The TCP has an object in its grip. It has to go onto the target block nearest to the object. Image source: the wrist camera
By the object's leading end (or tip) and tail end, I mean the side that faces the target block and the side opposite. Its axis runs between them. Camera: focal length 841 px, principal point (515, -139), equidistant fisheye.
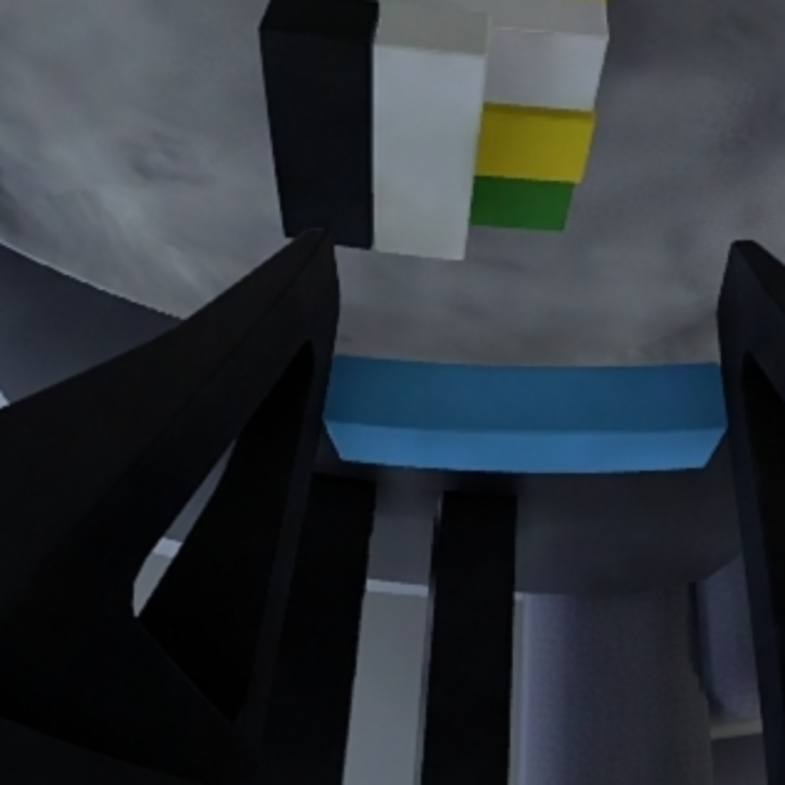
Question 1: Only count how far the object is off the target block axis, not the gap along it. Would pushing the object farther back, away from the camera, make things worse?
Yes
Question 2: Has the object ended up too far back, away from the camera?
Yes
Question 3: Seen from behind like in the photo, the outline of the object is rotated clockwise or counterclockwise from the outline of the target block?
counterclockwise
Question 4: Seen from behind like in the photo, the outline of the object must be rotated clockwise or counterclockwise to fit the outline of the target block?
clockwise
